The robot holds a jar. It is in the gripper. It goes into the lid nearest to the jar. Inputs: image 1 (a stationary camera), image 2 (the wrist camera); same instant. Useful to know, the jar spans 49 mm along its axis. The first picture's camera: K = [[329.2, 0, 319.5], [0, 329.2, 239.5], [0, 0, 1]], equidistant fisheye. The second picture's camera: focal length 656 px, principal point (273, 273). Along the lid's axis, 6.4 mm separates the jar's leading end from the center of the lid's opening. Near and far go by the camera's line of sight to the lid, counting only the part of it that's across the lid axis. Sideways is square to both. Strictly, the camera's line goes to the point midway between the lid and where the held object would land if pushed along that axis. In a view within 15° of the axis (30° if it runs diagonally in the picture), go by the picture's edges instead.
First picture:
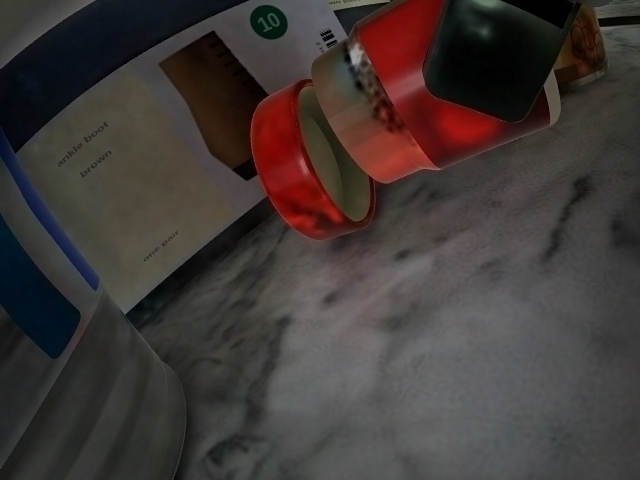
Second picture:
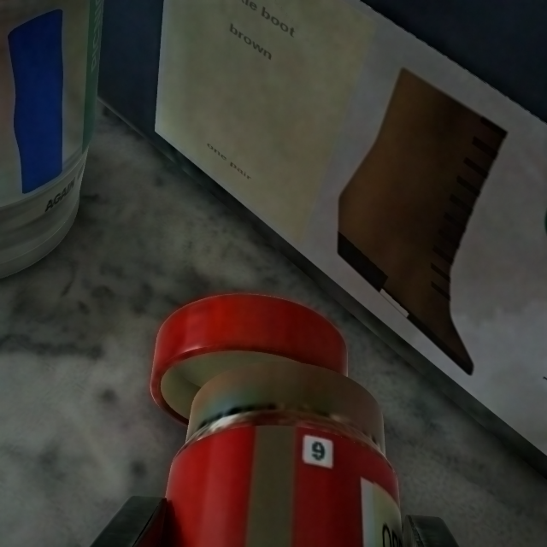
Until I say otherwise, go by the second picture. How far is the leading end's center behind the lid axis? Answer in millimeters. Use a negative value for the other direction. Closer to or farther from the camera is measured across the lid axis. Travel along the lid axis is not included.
-3.5
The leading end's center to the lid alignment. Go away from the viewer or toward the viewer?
Away
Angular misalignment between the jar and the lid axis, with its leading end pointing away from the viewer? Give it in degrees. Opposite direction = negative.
7
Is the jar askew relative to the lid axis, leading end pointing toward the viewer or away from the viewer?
Away
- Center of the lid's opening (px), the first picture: (341, 150)
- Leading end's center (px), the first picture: (359, 116)
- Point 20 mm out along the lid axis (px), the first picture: (410, 124)
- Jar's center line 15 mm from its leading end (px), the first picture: (405, 92)
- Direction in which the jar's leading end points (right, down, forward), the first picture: [-0.77, 0.29, 0.57]
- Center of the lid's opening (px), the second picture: (248, 399)
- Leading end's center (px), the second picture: (286, 421)
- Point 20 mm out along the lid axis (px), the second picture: (241, 488)
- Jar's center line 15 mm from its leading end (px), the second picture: (282, 487)
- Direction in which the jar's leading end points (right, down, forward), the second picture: [0.06, -0.69, 0.72]
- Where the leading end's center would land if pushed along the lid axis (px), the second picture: (287, 394)
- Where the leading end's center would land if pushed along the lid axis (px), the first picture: (339, 125)
